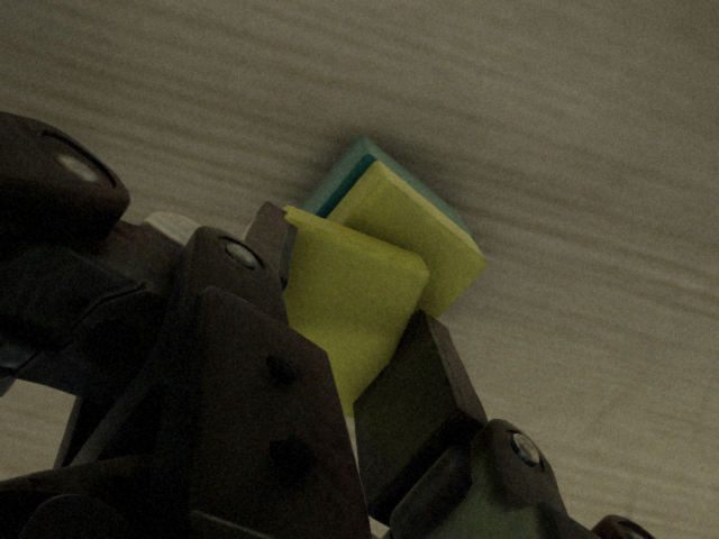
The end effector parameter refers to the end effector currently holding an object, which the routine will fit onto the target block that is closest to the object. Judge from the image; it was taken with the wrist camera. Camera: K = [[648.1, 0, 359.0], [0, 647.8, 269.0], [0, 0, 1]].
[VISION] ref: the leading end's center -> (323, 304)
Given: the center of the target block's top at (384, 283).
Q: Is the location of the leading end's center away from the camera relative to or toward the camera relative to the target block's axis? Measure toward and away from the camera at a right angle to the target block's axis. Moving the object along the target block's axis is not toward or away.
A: Away
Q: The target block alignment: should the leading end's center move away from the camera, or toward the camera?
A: Toward
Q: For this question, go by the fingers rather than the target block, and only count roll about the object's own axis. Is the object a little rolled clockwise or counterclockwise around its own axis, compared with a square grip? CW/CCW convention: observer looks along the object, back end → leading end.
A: Counterclockwise
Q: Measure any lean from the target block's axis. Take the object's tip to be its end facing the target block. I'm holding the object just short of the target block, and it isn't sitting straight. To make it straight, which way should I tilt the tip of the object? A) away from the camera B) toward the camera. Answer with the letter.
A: B
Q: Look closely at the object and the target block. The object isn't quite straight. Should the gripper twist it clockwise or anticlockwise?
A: clockwise
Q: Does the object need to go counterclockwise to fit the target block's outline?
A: No
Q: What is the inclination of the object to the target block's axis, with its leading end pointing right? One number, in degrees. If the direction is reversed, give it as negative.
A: -0.7
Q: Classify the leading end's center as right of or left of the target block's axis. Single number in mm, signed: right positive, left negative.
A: -12.2
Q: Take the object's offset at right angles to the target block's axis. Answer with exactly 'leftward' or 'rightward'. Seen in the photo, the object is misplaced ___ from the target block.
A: leftward
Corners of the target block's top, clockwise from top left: (384, 176), (492, 264), (384, 378), (276, 302)
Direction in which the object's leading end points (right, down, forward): [-0.07, -0.31, 0.95]
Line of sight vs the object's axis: 20.9°
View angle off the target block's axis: 24.1°
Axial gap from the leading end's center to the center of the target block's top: 1.9 mm
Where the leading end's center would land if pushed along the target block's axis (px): (323, 299)
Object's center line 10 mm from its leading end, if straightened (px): (324, 327)
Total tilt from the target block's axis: 4.3°
